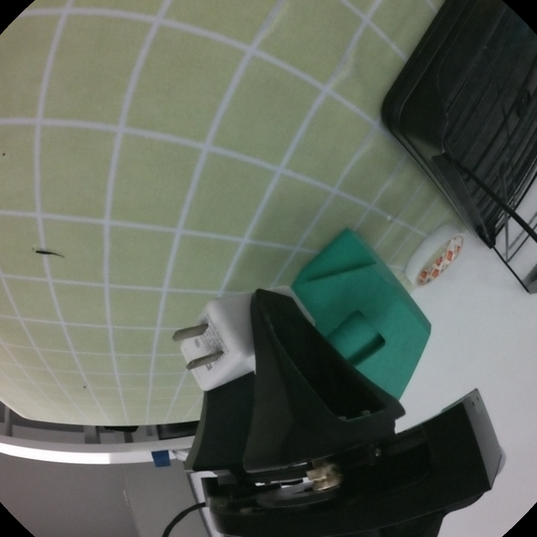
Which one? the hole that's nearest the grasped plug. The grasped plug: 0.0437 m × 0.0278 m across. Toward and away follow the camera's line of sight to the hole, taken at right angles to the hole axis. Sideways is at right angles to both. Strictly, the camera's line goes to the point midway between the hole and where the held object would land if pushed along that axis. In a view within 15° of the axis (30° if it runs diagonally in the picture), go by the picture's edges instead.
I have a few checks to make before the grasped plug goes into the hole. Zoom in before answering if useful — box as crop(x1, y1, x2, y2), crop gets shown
crop(120, 130, 430, 440)
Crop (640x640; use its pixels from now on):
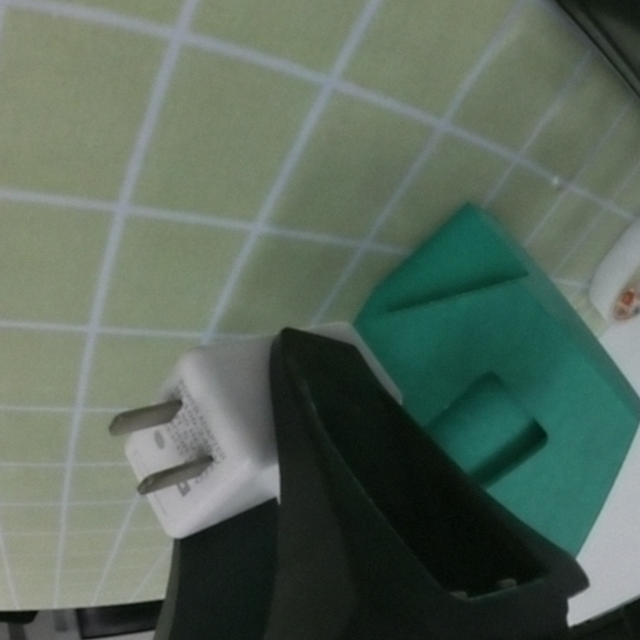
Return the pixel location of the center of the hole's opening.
(469, 446)
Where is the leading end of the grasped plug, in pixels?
(332, 402)
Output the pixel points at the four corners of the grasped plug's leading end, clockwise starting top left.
(350, 319), (408, 398), (316, 474), (271, 404)
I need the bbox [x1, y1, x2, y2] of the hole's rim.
[395, 366, 553, 515]
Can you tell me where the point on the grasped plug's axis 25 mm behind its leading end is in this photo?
(269, 425)
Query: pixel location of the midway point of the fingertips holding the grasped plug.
(266, 404)
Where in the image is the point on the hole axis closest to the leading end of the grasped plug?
(431, 484)
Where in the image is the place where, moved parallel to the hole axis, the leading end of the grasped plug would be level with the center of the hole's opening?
(382, 378)
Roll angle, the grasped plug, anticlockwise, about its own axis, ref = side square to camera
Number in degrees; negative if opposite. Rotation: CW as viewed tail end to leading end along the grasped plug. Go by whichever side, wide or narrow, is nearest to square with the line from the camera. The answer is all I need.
18
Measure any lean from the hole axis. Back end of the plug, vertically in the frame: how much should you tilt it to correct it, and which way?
4°, down
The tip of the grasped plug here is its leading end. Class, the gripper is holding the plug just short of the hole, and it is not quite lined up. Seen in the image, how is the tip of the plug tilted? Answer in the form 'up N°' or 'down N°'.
down 4°
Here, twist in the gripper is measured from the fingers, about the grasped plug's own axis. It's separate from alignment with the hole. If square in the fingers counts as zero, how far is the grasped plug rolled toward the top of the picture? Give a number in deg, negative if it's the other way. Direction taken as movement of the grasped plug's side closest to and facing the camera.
-1
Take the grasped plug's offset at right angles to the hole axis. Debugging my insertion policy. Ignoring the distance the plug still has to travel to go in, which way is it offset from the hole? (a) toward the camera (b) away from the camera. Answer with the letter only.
b
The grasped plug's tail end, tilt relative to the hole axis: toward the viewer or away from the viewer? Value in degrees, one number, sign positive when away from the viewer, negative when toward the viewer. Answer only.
1
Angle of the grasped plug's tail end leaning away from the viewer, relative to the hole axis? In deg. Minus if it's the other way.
1
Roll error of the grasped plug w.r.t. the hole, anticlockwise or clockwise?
clockwise
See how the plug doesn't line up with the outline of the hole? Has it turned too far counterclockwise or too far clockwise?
clockwise
